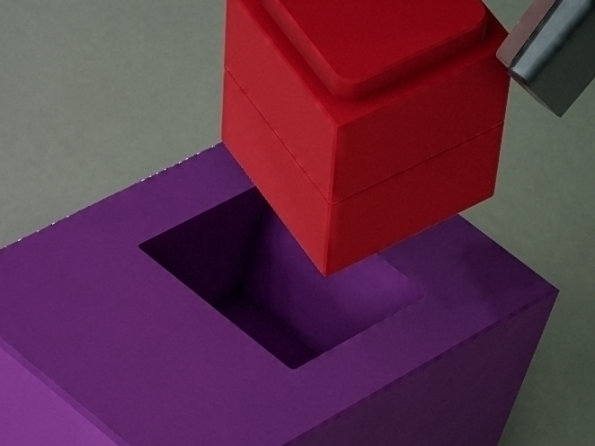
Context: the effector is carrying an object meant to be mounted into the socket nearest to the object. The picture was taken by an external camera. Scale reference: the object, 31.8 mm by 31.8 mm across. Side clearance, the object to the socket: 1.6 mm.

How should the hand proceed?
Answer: Swing the object's top 9 degrees right and 18 degrees away from the camera, pivoting on its bottom. Roll it 14 degrees counterclockwise, as seen from its top. Shift the object 5.7 mm left and 2.9 mm away from the camera. Then slide it straight in.
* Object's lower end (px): (356, 166)
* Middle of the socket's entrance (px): (283, 270)
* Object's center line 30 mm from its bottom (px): (367, 47)
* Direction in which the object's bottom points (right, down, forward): [-0.02, 0.56, 0.83]
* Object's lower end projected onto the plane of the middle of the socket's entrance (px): (313, 291)
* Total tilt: 20 degrees
